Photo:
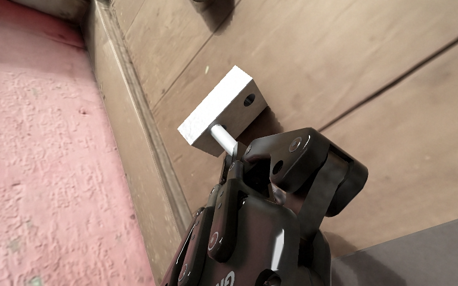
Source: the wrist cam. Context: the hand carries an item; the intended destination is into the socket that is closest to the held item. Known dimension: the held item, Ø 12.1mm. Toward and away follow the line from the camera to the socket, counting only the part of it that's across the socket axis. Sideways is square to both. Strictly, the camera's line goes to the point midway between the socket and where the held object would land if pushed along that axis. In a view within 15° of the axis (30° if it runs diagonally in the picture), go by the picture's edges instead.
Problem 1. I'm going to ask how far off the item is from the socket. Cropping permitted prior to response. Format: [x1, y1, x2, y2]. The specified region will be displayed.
[160, 100, 260, 200]
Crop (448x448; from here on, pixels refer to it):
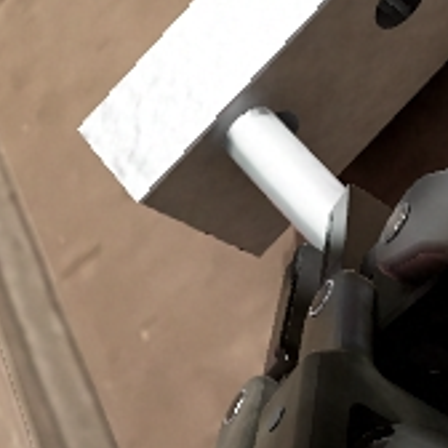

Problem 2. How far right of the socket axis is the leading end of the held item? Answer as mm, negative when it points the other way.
-2.9

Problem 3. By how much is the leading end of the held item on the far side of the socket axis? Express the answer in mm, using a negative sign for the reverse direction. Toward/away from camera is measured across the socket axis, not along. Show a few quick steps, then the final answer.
Leading end at (246, 129), socket at (273, 137)
Gap along the axis ≈ 0.6 mm
Pushed straight in, it lands at (245, 127)
Its miss has a component of 26.0 px closer to the camera
Scale that way ≈ 2.63 px/mm
Offset = 26.0 / 2.63 = 9.9 mm
Answer: -9.9

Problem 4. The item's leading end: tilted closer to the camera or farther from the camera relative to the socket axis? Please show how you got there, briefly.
If it were straight, the item would be seen about 57° from end-on
It's seen about 62° from end-on
Its back end leans 62 - 57 = 5° farther from the camera, so its leading end points closer to the camera
Answer: Closer
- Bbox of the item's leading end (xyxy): [222, 106, 270, 152]
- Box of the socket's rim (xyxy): [246, 110, 299, 162]
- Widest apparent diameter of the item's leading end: 60 px
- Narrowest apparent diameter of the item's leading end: 28 px
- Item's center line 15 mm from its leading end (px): (293, 179)
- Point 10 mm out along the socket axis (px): (301, 166)
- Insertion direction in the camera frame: [-0.61, -0.64, 0.47]
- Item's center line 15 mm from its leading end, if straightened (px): (291, 176)
